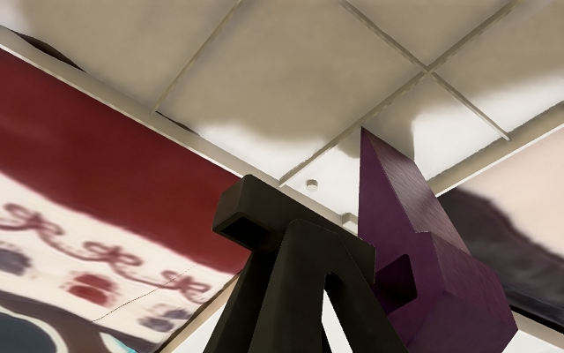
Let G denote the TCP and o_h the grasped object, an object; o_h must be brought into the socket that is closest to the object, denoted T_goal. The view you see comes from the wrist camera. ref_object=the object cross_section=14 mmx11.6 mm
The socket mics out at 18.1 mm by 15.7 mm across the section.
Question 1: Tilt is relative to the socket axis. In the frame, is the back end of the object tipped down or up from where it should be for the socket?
up
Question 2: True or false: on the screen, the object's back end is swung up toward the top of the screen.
True
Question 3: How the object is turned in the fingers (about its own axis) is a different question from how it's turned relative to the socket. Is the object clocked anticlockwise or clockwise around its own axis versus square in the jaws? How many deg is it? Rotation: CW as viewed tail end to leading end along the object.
Clockwise, 8°
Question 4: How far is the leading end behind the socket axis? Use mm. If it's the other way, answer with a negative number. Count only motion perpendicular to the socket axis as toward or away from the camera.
-3.4
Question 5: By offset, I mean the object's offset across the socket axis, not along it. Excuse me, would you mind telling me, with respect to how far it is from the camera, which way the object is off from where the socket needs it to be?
Too near the camera
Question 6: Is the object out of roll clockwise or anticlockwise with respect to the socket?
Clockwise
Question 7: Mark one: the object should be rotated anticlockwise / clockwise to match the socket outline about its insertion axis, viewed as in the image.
anticlockwise
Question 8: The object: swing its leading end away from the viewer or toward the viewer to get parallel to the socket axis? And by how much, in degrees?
0°
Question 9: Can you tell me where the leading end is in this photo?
[359, 272]
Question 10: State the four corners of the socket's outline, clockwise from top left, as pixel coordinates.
[365, 279], [407, 251], [418, 297], [371, 323]
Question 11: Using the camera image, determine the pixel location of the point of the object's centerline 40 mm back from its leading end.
[242, 207]
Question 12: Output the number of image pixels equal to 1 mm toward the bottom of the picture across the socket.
3.4
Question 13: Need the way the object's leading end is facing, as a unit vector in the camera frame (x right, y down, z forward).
[0.78, 0.48, 0.40]
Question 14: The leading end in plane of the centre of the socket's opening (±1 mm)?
No
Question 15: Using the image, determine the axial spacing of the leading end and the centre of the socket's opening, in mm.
15.1 mm
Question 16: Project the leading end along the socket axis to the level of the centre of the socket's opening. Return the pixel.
[397, 291]
